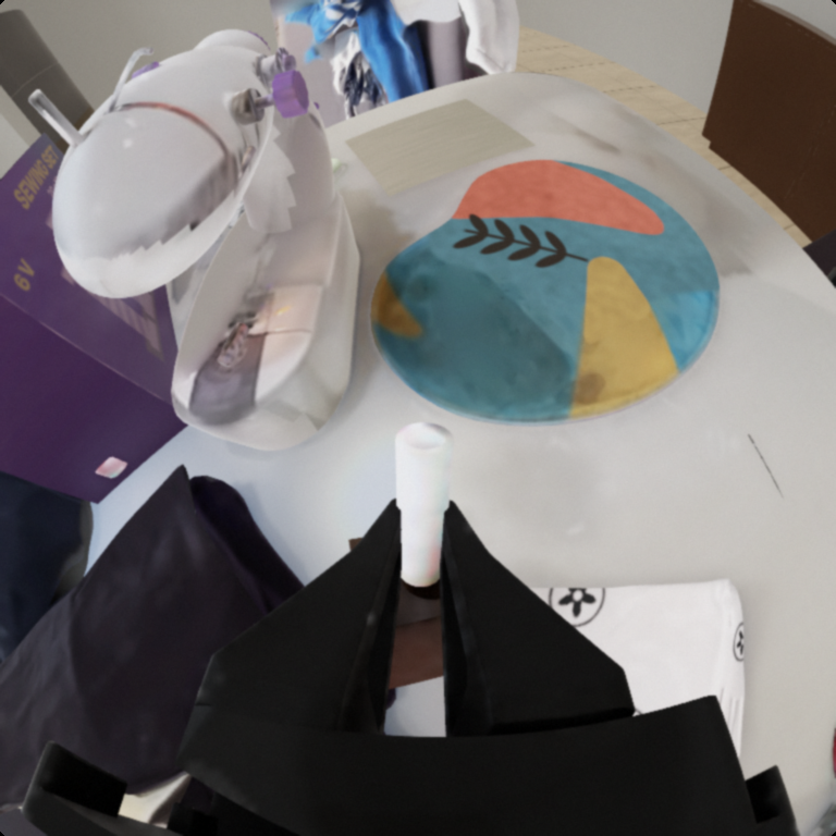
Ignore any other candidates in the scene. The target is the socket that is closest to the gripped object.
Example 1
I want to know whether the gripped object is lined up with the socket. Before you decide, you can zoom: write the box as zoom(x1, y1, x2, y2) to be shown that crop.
zoom(340, 410, 550, 620)
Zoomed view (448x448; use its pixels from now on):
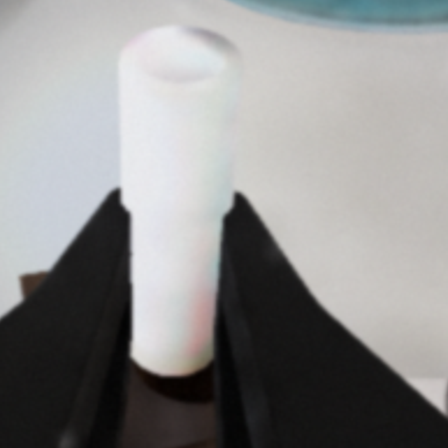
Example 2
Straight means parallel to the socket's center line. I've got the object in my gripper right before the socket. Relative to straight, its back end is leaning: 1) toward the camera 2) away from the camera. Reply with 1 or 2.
1
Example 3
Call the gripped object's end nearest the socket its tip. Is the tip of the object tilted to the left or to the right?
The tip is tilted to the left.
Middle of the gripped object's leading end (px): (172, 340)
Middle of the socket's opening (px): (197, 354)
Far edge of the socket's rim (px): (197, 310)
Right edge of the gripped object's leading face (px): (220, 341)
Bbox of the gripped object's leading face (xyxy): [126, 306, 219, 377]
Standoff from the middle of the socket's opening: 2.8 mm
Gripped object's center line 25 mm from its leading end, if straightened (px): (171, 209)
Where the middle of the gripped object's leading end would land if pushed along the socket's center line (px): (173, 353)
